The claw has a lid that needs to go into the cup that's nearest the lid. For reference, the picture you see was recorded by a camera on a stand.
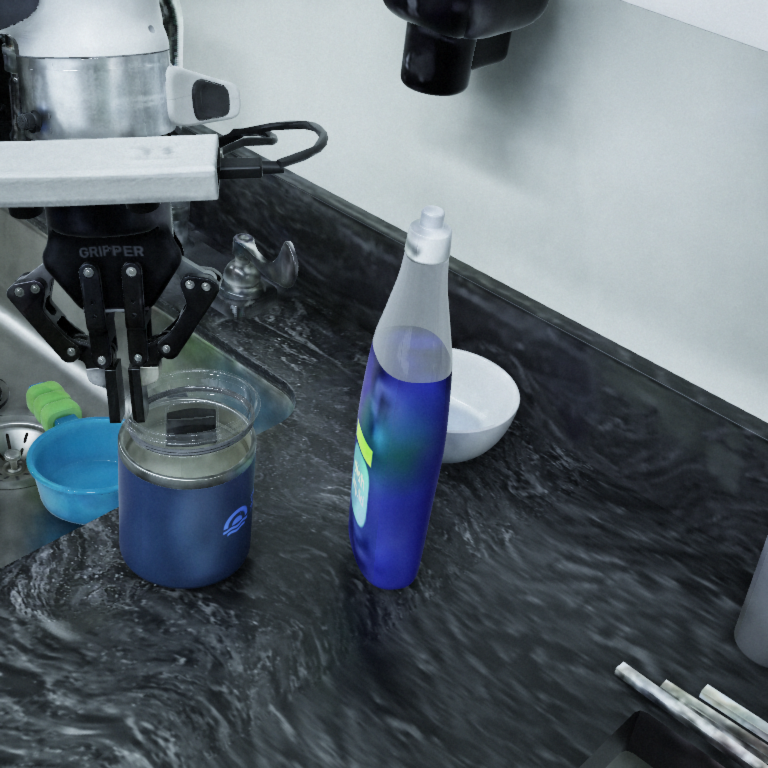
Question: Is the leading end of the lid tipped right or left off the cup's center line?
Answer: Right
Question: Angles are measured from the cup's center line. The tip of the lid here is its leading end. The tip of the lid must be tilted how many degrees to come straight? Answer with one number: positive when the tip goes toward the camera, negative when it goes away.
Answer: -5°
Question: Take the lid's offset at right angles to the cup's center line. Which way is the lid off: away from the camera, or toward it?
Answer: away
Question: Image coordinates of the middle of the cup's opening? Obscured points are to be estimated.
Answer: (187, 436)
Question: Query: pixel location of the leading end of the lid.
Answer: (192, 425)
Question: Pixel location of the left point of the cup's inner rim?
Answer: (122, 435)
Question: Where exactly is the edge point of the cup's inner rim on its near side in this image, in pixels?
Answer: (186, 477)
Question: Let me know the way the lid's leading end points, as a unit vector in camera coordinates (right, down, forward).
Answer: [0.00, 0.86, 0.50]
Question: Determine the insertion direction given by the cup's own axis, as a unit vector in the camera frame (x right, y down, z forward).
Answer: [-0.11, 0.82, 0.57]
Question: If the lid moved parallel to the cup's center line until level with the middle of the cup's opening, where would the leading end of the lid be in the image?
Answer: (192, 433)
